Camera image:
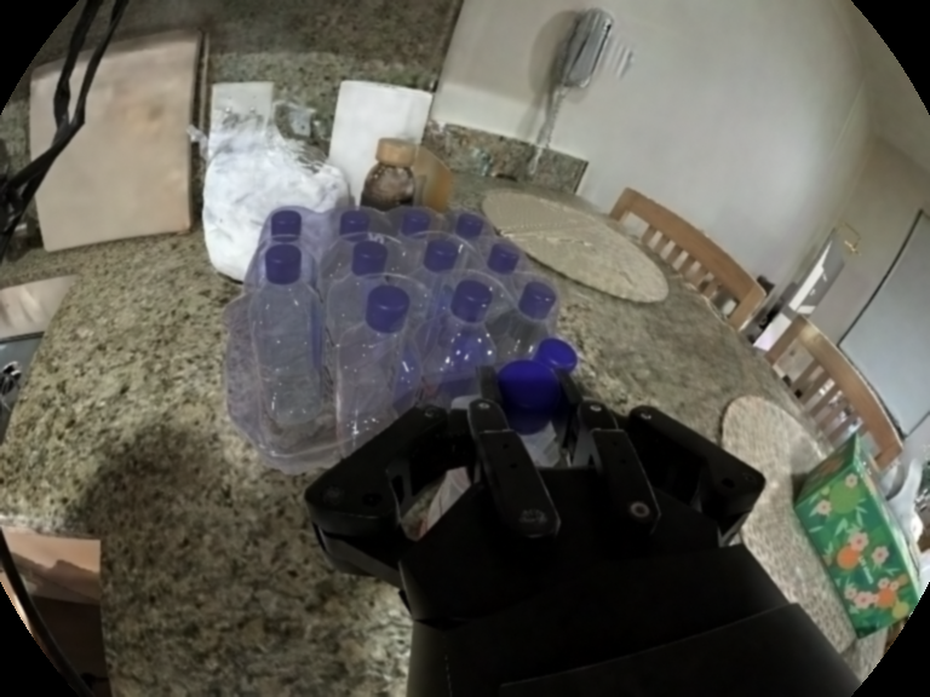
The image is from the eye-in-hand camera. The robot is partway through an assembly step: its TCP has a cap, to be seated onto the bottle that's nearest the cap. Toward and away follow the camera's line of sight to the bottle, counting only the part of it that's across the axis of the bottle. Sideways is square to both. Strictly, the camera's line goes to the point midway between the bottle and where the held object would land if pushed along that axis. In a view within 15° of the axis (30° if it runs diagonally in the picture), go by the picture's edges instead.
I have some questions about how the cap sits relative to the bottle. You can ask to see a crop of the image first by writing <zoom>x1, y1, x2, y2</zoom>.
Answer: <zoom>420, 340, 610, 530</zoom>
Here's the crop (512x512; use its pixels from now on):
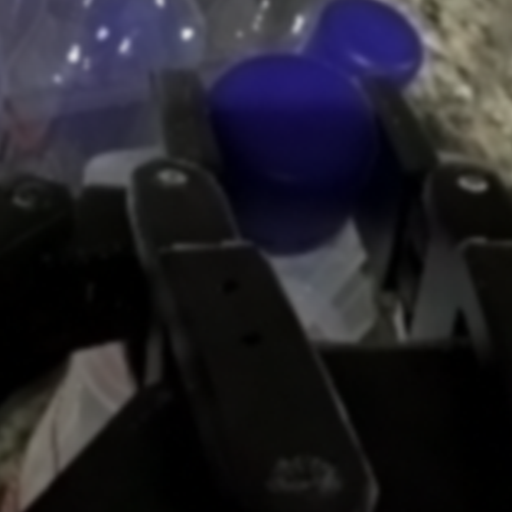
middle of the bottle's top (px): [320, 292]
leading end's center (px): [272, 186]
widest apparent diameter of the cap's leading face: 168 px
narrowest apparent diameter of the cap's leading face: 134 px
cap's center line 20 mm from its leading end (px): [293, 112]
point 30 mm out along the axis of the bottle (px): [396, 197]
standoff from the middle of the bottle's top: 1.75 cm
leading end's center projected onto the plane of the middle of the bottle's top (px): [236, 242]
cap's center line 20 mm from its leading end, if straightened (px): [319, 110]
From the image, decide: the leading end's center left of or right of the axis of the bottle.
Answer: left
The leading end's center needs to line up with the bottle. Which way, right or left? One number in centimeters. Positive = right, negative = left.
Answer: 1.84
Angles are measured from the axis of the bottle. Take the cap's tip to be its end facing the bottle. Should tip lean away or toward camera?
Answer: toward
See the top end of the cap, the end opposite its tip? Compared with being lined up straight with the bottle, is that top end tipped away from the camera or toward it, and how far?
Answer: Toward the camera, 10 degrees.
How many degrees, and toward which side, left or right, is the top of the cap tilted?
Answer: 9 degrees, left
